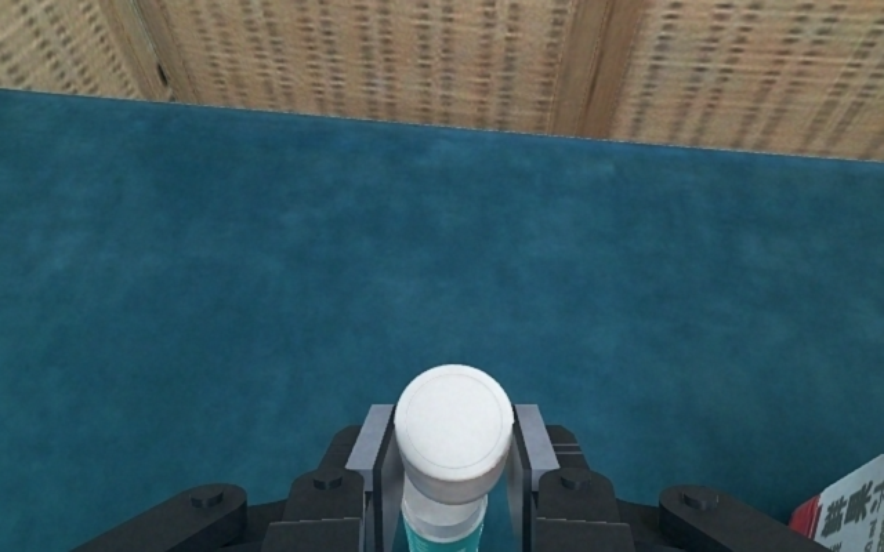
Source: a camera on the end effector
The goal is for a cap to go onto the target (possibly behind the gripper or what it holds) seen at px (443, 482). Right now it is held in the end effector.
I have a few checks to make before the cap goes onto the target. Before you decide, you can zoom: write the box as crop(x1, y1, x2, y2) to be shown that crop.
crop(330, 350, 530, 550)
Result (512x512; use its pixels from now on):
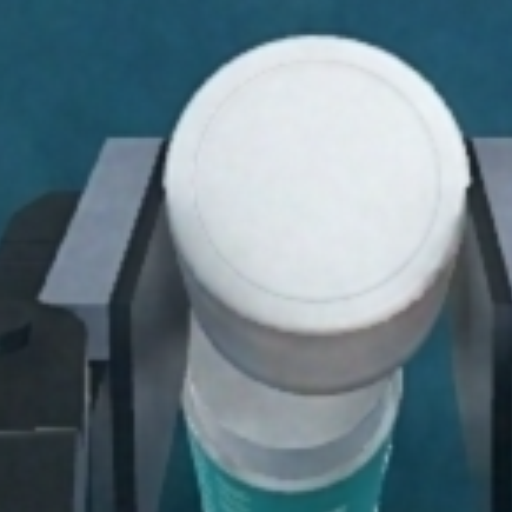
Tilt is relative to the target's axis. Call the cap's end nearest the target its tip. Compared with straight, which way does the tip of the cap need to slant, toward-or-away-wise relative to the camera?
Toward the camera
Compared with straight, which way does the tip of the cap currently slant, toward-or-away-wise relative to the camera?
Away from the camera
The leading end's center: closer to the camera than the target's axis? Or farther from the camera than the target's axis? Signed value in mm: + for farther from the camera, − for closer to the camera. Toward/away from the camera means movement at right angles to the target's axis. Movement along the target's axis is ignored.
2.4
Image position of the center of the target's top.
(290, 338)
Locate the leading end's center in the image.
(316, 258)
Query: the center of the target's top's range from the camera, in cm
18.3 cm
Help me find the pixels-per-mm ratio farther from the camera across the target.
9.8
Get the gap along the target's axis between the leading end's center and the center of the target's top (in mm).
17.9
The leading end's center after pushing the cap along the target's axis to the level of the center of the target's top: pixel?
(315, 315)
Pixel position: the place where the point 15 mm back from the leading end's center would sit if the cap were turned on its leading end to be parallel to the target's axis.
(318, 203)
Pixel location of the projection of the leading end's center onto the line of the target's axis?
(289, 283)
